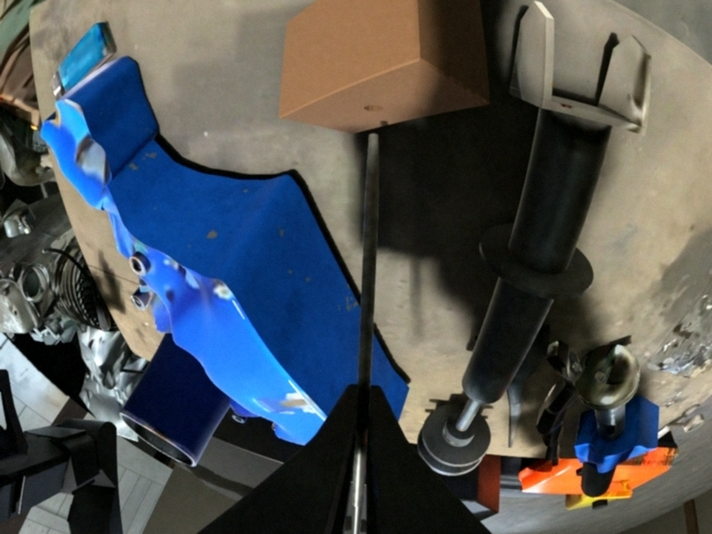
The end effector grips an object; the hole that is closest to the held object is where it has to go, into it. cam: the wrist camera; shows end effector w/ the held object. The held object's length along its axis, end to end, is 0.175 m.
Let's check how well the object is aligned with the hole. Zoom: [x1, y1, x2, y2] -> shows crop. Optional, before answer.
[290, 40, 470, 220]
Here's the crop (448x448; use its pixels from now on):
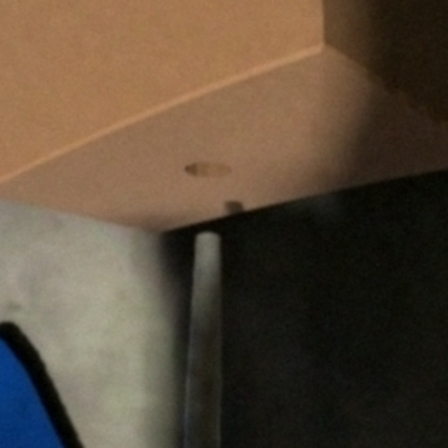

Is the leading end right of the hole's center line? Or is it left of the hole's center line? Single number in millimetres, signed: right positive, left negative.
0.2

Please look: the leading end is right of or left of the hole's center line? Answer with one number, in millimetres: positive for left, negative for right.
-0.2

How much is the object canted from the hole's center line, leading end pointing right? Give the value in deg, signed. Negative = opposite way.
1

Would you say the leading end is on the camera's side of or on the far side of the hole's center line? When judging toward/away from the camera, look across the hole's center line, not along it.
far side

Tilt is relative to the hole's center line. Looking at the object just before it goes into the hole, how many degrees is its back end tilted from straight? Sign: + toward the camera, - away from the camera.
+6°

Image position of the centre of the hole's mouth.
(208,169)

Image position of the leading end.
(208,237)

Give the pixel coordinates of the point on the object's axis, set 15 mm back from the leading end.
(205,349)

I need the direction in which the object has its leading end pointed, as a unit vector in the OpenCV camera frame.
[0.04, -1.00, -0.03]

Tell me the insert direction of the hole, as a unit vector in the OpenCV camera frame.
[0.02, -0.99, -0.13]

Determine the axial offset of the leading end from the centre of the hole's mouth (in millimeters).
8.4

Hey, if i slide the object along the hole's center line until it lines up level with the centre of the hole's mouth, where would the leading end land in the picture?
(209,176)

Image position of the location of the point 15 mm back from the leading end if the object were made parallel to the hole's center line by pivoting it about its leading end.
(206,351)
